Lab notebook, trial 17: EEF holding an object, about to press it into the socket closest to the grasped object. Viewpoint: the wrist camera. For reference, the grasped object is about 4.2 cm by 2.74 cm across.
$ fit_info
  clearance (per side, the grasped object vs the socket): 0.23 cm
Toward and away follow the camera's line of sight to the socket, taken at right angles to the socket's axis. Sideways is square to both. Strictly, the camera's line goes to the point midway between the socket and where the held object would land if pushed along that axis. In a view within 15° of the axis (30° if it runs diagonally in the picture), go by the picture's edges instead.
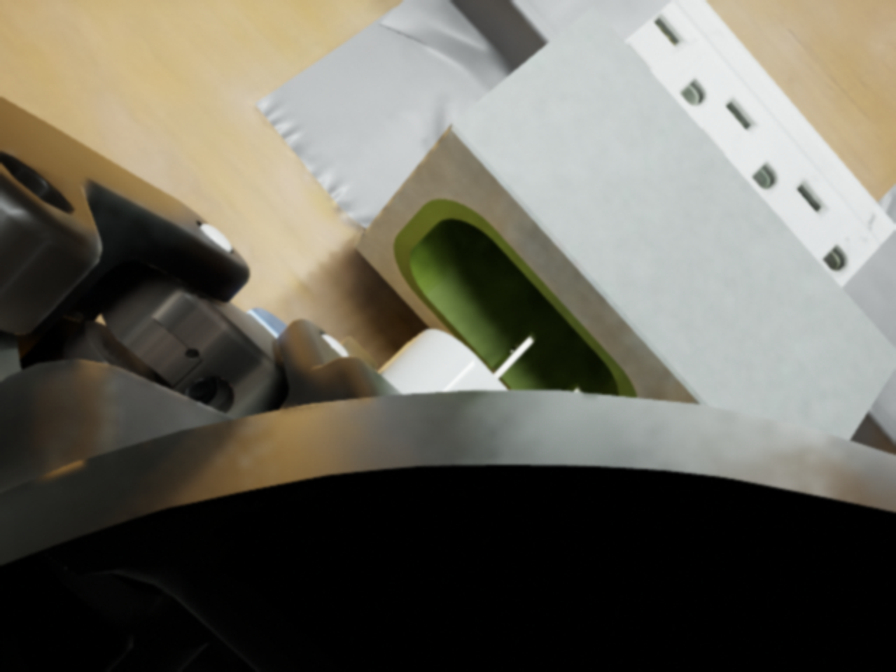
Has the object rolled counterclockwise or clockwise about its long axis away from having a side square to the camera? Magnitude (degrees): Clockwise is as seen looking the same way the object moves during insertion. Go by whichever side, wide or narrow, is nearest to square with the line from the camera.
10° clockwise

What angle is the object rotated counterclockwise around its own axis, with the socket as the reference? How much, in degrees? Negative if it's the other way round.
0

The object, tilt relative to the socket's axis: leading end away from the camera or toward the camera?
toward

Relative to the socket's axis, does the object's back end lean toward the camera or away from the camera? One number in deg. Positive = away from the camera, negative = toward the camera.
5
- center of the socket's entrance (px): [508, 327]
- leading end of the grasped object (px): [554, 361]
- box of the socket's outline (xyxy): [410, 220, 617, 423]
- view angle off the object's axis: 64°
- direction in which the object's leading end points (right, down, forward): [0.66, -0.65, 0.38]
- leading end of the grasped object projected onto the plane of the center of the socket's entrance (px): [557, 357]
